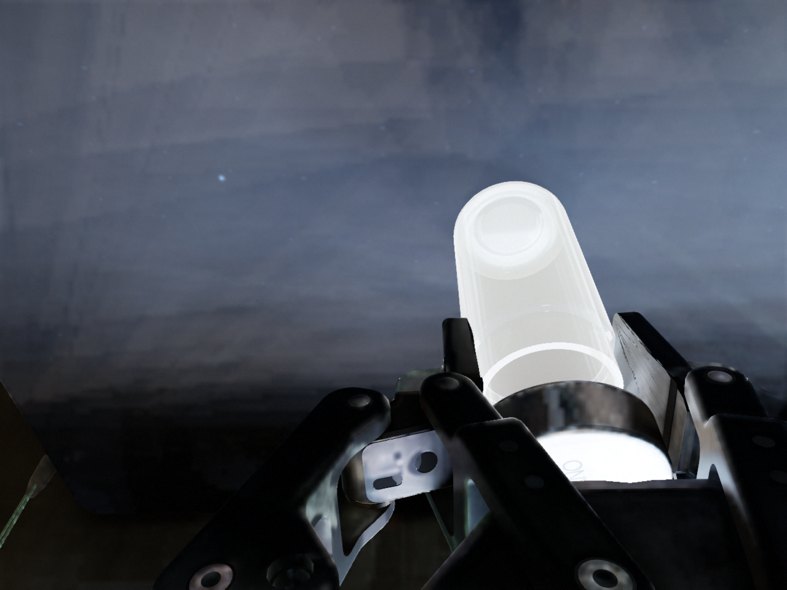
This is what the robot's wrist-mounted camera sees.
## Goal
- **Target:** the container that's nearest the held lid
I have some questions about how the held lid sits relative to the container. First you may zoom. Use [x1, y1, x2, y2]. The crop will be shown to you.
[390, 220, 710, 540]
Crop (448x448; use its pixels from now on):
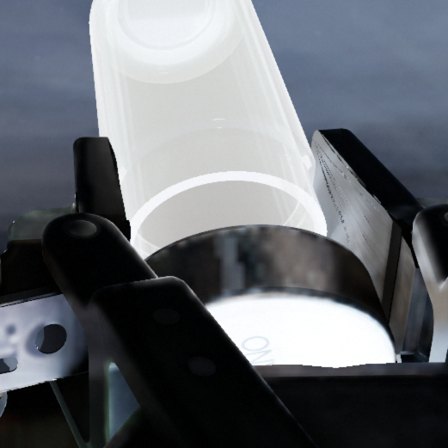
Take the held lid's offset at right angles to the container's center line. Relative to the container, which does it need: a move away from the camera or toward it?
away
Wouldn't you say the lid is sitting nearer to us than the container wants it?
Yes
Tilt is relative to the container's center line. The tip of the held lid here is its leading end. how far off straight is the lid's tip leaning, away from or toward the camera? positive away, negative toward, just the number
-3.8°
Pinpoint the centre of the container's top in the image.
(223,246)
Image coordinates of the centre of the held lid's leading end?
(238,307)
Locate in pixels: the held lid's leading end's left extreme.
(113,327)
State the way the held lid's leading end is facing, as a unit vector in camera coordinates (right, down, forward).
[0.02, -0.65, 0.76]
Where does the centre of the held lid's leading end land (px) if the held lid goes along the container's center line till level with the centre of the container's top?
(222,237)
